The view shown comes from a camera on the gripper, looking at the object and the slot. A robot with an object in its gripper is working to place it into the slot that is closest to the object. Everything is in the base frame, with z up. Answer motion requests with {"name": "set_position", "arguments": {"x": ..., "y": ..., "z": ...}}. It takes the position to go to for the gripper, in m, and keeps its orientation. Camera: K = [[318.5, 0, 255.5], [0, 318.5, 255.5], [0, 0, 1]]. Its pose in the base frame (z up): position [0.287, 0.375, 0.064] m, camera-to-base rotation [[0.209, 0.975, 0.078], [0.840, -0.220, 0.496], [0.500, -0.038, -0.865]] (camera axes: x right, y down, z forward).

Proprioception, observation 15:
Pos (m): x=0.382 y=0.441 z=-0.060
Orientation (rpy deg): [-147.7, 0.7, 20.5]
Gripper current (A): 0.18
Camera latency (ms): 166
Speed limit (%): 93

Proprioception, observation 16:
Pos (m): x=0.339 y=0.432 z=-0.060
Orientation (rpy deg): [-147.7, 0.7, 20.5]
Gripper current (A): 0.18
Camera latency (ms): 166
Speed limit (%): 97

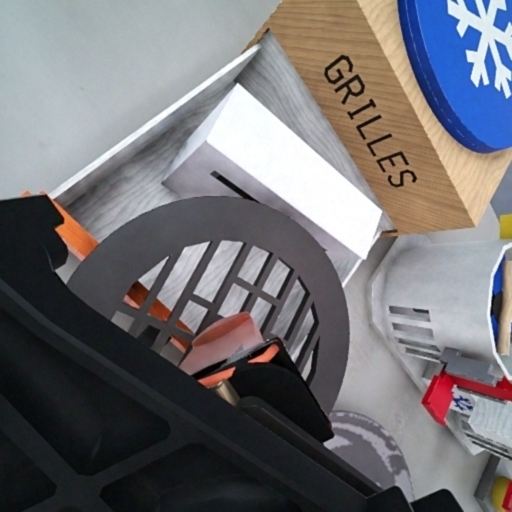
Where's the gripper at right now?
x=0.339 y=0.432 z=-0.060
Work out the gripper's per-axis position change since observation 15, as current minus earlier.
x=-0.043 y=-0.009 z=0.000
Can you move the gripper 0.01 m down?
{"name": "set_position", "arguments": {"x": 0.339, "y": 0.432, "z": -0.070}}
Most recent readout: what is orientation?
[-147.7, 0.7, 20.5]
